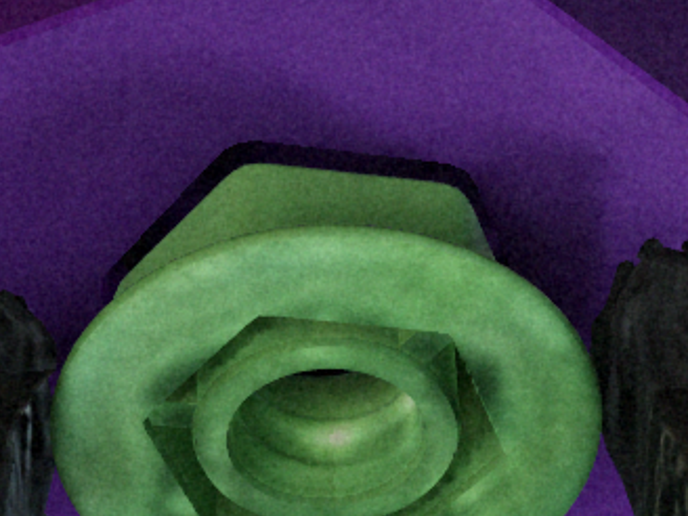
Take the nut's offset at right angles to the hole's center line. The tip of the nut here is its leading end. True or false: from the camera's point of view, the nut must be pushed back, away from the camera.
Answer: True
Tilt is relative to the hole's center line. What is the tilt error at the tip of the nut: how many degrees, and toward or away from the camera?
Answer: 5° toward the camera
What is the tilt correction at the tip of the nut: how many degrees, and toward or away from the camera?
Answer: 5° away from the camera
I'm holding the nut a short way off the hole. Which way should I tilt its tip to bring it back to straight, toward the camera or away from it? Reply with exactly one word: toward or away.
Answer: away
